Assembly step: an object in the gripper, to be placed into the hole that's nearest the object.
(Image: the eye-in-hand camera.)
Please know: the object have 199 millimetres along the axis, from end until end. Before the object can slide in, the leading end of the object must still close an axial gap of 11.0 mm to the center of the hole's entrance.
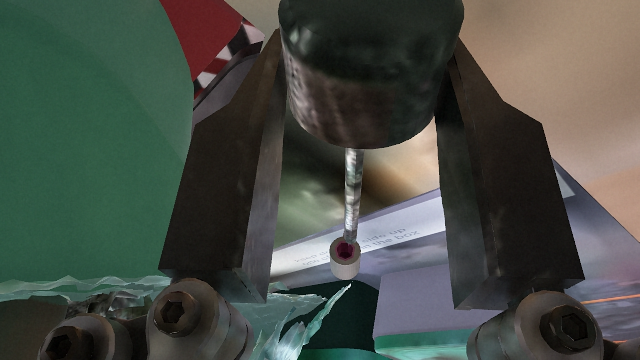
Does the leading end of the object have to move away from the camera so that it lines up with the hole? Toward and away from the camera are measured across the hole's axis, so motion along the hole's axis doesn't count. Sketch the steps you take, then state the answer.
Leading end at (350, 238), hole at (345, 250)
Gap along the axis ≈ 11.0 mm
Pushed straight in, it lands at (350, 247)
Its miss has a component of 2.9 px away from the camera
Scale that way ≈ 1.77 px/mm
Offset = 2.9 / 1.77 = 1.6 mm
Final answer: No

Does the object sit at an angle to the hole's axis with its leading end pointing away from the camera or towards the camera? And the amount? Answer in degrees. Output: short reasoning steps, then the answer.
If it were straight, the object would be seen about 25° from end-on
It's seen about 26° from end-on
Its tail end leans 26 - 25 = 1° away from the camera, so its leading end points towards the camera
Final answer: 1 degree towards

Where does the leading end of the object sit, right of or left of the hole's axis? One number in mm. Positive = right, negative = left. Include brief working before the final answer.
Leading end at (350, 238), hole at (345, 250)
Gap along the axis ≈ 11.0 mm
Pushed straight in, it lands at (350, 247)
Its miss has a component of 5.1 px right
Scale that way ≈ 1.91 px/mm
Offset = 5.1 / 1.91 = 2.7 mm
Final answer: 2.7

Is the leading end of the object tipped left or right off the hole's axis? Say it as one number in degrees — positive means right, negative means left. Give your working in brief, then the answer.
Leading end at (350, 238)
50 mm back along its center line: (353, 183)
If it were straight, that would be at (351, 184)
The difference has a component of 1.5 px right
At about 2.52 px/mm, that's 1.5 / 2.52 = 0.6 mm
Its tail end leans asin(0.6 / 50) = 1° that way, so its leading end points left
Final answer: -1
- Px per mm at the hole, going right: 1.9
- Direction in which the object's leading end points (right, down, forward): [0.04, 0.56, 0.83]
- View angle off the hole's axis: 23 degrees
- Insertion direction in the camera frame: [0.05, 0.55, 0.83]
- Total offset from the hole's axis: 3.2 mm
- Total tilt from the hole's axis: 1 degree
